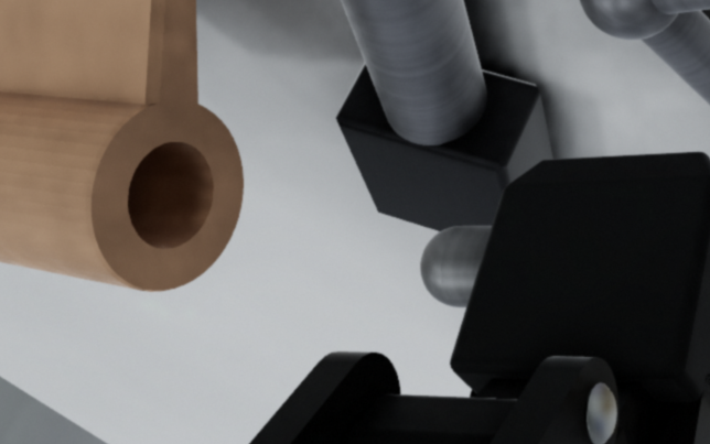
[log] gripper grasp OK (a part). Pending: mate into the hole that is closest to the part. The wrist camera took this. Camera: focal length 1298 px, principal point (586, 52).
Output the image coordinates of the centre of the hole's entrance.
(172, 195)

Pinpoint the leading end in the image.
(427, 265)

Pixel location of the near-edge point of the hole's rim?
(129, 188)

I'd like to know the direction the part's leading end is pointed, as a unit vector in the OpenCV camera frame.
[-0.89, 0.06, 0.45]

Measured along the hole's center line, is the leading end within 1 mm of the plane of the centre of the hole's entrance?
No

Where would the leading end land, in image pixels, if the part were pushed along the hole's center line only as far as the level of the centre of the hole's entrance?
(165, 224)

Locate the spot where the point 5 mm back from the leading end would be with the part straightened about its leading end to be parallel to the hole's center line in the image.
(472, 273)

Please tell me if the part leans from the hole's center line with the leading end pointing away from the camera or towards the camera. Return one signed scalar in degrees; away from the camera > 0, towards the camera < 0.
-4

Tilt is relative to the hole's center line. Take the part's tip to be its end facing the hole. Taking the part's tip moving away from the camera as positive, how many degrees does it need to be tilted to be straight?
4°

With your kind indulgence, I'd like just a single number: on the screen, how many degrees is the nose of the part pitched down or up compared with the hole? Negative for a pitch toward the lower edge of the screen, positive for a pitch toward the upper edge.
-7°

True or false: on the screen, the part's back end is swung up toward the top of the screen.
True

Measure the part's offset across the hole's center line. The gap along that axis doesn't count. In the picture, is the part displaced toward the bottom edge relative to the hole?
Yes

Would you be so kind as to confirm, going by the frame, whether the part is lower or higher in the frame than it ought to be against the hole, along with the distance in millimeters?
Lower, 3.0 mm
